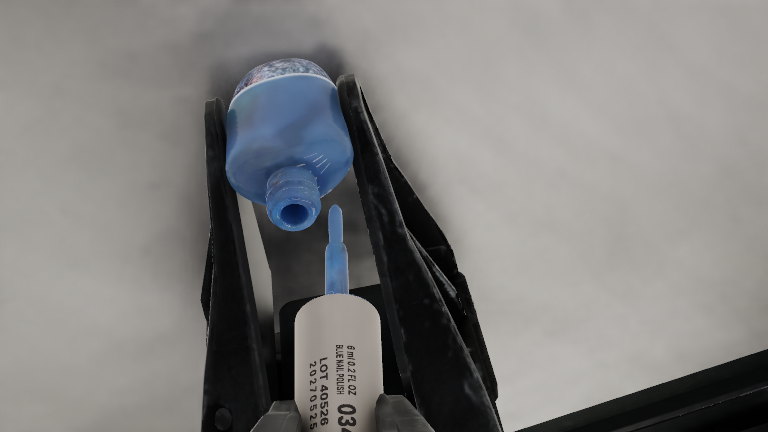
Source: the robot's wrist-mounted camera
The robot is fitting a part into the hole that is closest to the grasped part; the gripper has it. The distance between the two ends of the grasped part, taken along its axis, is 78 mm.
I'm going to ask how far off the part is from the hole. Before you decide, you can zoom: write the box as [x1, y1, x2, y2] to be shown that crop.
[240, 120, 420, 300]
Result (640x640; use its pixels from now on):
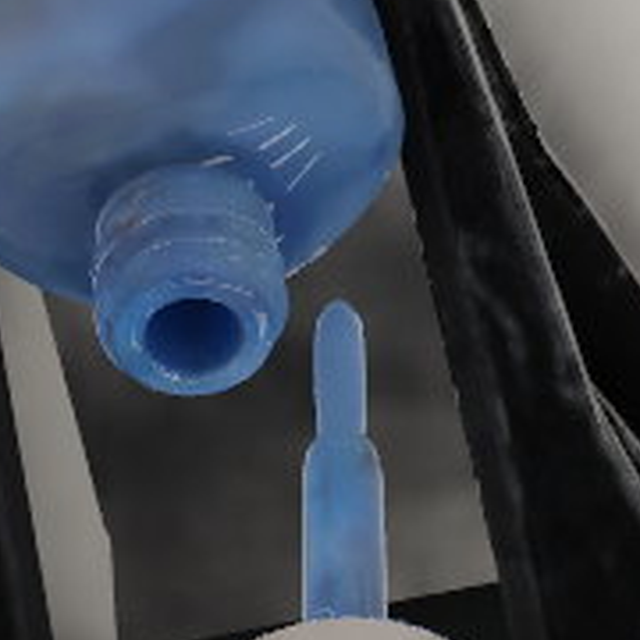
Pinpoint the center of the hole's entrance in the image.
(193, 336)
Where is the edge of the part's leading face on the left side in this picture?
(316, 310)
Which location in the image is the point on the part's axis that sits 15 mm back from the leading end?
(341, 473)
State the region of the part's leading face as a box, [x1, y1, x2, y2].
[317, 292, 359, 324]
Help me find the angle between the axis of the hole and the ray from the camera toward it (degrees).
41
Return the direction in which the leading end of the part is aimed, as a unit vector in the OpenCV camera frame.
[-0.06, -0.67, 0.74]
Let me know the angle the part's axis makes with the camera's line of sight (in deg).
41
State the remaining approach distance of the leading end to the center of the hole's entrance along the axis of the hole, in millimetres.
1.9 mm
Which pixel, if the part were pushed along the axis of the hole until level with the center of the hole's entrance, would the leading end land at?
(335, 289)
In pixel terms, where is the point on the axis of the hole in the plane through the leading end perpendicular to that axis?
(195, 356)
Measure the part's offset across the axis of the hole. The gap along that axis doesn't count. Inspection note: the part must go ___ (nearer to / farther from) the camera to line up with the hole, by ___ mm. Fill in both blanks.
Farther from, 2.4 mm
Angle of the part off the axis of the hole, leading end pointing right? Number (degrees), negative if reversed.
5
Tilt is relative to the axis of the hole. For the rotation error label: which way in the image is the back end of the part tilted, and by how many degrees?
Left, 5°
